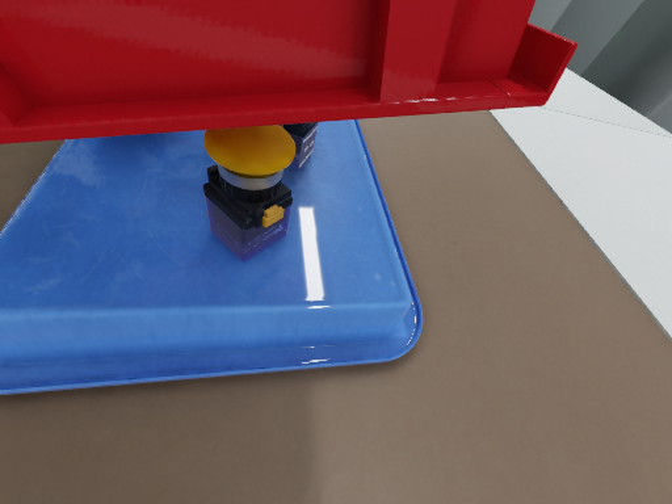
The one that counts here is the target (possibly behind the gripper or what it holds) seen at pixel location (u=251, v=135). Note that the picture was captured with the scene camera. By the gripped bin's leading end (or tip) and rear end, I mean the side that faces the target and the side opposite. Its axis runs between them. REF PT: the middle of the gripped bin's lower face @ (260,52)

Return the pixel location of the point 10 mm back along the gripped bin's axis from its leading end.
(253,15)
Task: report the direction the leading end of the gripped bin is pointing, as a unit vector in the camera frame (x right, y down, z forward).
[0.00, 0.64, 0.77]
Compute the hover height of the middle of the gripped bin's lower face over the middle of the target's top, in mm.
33.7
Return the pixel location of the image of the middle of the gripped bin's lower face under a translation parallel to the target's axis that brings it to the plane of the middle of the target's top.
(258,138)
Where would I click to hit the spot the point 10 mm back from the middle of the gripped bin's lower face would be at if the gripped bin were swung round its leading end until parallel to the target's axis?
(261,17)
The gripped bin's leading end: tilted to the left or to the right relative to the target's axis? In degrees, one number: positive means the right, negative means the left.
13
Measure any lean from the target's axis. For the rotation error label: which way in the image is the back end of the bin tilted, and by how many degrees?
Left, 13°
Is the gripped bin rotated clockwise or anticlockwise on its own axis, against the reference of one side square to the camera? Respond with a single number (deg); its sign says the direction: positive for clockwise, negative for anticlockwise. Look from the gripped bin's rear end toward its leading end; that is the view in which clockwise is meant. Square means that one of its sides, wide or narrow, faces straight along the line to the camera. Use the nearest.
5
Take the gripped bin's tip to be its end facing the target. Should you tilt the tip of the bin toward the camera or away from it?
away
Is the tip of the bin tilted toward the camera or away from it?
toward
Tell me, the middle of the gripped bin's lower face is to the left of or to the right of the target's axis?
right
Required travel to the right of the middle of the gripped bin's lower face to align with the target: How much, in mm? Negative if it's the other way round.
-2.9
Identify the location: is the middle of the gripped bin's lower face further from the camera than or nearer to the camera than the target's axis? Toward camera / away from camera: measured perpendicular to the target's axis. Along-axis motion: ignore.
nearer
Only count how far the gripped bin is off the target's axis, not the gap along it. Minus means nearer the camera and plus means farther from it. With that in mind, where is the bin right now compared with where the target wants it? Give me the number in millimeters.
-1.7 mm
